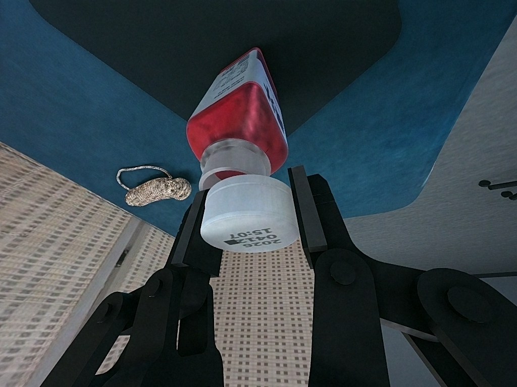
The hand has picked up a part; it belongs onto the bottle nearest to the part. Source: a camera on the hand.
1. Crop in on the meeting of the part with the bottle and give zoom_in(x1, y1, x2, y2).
zoom_in(190, 100, 370, 280)
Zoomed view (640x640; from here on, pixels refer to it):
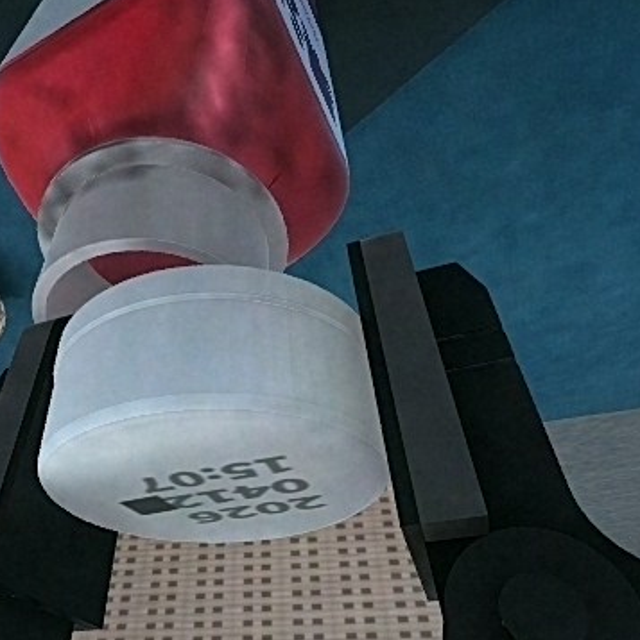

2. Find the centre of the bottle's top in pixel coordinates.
(153, 330)

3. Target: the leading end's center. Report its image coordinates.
(218, 369)

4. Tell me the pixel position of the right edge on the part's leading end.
(365, 378)

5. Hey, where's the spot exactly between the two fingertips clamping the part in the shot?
(225, 350)

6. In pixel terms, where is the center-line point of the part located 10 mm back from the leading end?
(217, 439)

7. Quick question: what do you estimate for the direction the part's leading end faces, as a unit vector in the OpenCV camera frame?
[-0.02, -0.80, 0.60]

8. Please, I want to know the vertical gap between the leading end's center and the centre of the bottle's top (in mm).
8.3

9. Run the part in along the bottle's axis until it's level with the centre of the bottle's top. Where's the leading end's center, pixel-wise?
(221, 322)

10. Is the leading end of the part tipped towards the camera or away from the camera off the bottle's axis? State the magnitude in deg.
3.4 degrees towards

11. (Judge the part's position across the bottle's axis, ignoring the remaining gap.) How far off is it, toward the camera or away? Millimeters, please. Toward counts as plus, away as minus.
+3.4 mm

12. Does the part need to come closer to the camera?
No.

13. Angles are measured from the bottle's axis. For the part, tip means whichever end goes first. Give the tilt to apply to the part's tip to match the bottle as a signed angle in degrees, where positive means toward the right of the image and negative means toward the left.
+2.4°

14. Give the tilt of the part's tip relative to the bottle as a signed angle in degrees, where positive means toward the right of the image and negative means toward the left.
-2.4°
